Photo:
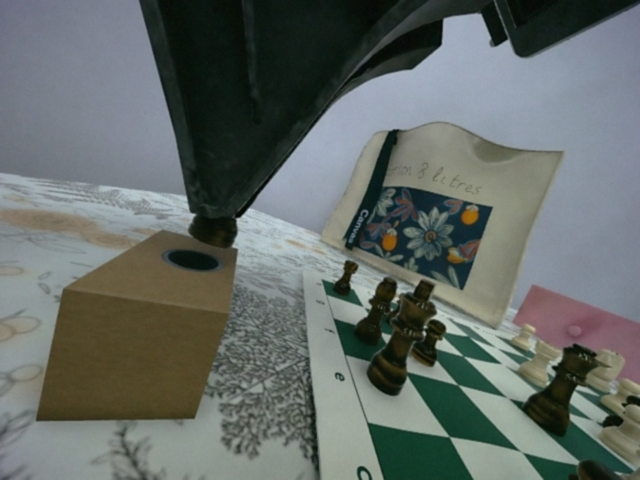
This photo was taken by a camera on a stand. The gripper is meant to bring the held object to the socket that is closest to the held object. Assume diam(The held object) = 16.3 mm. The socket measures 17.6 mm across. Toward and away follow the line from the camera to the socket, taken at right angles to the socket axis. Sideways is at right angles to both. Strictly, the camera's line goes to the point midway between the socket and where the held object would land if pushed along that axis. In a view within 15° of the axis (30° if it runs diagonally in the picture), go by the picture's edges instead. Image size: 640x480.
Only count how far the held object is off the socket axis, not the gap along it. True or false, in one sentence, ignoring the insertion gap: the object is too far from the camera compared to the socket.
False, it is not too far from the camera.
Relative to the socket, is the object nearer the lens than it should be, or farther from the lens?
Nearer
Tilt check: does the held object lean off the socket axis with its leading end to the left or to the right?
left
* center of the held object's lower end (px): (210, 238)
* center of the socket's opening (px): (194, 259)
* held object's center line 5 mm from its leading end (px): (216, 226)
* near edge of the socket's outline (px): (191, 268)
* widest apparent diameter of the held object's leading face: 48 px
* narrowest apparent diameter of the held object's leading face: 13 px
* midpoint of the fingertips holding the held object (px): (246, 214)
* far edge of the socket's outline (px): (197, 252)
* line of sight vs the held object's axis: 73 degrees
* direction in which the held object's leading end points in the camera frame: [-0.46, 0.88, 0.10]
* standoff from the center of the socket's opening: 10.5 mm
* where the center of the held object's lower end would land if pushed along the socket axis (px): (202, 264)
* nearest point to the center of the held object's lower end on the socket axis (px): (202, 234)
